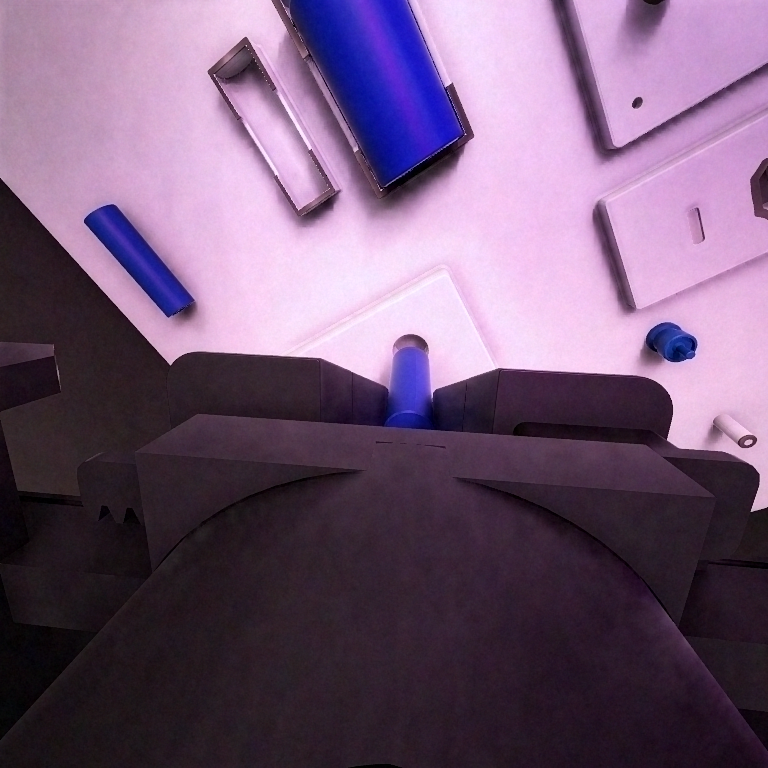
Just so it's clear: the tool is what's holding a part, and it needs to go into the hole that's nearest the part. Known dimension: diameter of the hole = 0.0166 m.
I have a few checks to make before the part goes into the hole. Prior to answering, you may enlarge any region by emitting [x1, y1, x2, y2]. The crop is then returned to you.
[350, 280, 500, 430]
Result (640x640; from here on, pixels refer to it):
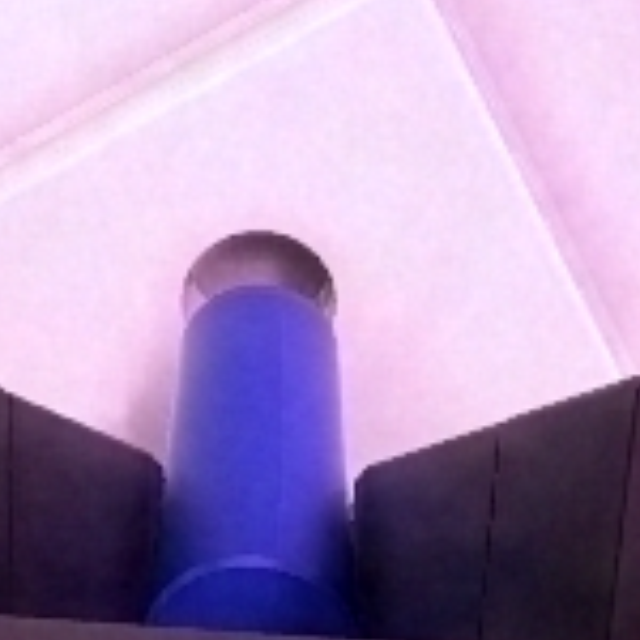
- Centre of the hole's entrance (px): (258, 304)
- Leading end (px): (258, 355)
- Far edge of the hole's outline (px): (256, 373)
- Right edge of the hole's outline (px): (336, 306)
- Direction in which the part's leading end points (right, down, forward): [0.07, -0.49, 0.87]
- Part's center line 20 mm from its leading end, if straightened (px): (255, 452)
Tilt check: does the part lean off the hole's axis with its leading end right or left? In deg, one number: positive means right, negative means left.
0
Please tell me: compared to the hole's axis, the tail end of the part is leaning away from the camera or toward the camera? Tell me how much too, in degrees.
1° away
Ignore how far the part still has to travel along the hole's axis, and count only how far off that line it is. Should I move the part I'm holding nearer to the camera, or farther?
I should move it farther.
